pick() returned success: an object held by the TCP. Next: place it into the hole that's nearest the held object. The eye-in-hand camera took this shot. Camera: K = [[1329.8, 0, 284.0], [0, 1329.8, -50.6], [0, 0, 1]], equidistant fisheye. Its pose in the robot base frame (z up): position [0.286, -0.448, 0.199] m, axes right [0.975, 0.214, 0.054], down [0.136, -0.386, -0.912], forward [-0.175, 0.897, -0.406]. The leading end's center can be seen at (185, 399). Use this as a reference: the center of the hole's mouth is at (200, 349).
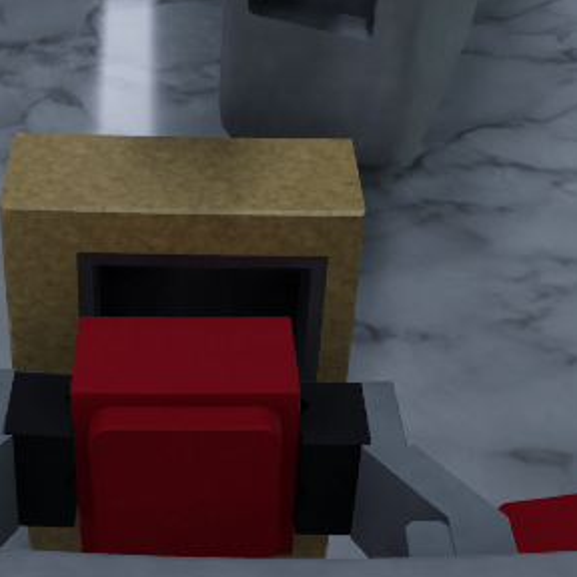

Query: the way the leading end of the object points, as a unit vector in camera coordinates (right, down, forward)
[-0.07, -0.31, 0.95]
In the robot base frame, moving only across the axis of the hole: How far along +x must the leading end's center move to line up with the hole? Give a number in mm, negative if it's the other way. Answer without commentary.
+2
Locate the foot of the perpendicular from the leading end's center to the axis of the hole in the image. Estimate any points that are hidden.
(201, 400)
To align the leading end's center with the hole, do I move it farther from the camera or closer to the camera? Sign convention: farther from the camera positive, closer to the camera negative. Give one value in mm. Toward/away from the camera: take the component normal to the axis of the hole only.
0
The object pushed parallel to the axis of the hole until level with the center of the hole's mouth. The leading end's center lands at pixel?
(185, 347)
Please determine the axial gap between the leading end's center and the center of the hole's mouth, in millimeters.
12
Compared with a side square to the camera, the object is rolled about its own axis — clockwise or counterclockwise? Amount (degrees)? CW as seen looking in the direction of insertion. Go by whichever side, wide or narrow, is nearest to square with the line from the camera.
0°
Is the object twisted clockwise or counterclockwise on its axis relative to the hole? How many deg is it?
1° counterclockwise
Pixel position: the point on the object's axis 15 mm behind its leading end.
(186, 460)
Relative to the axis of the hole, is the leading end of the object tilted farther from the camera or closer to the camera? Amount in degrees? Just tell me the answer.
6° farther
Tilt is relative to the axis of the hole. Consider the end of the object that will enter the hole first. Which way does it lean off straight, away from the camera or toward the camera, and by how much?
Away from the camera, 6°
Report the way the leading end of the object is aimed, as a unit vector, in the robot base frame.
[-0.27, 0.96, -0.11]
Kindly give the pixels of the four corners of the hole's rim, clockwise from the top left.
(92, 264), (311, 268), (298, 423), (98, 421)
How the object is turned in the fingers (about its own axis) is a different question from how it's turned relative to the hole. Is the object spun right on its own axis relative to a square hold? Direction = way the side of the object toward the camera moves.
No
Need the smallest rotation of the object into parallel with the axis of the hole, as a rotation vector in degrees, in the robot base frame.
[6, 2, 0]
